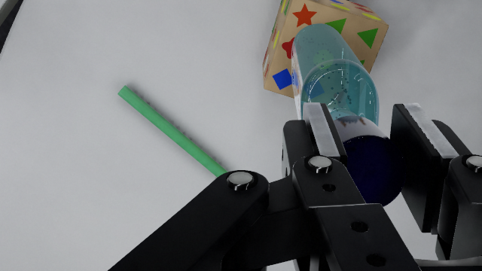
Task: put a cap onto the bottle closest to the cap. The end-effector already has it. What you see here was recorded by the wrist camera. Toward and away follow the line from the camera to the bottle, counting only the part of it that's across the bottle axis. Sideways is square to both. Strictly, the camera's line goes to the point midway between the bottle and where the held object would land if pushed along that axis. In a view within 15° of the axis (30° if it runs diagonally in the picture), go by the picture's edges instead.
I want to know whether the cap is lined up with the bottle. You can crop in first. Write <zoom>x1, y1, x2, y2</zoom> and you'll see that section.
<zoom>270, 40, 460, 230</zoom>
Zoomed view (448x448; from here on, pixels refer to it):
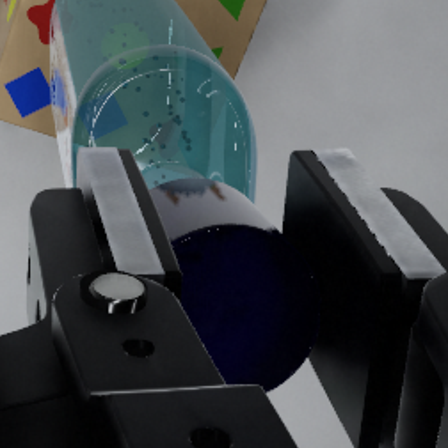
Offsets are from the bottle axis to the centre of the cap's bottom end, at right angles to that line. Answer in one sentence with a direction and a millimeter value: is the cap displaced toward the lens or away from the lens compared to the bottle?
It is displaced 7 mm toward the lens.
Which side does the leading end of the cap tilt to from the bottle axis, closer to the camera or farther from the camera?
farther
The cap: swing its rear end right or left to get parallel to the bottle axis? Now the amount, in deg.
3.4° left
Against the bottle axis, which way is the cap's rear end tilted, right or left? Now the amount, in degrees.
3.4° right
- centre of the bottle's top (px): (172,209)
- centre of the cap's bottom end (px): (189,254)
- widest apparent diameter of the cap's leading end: 163 px
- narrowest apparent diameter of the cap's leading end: 151 px
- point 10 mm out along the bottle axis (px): (181,233)
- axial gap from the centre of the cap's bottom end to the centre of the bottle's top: 32 mm
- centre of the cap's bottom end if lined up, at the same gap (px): (204,294)
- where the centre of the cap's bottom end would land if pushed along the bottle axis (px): (159,174)
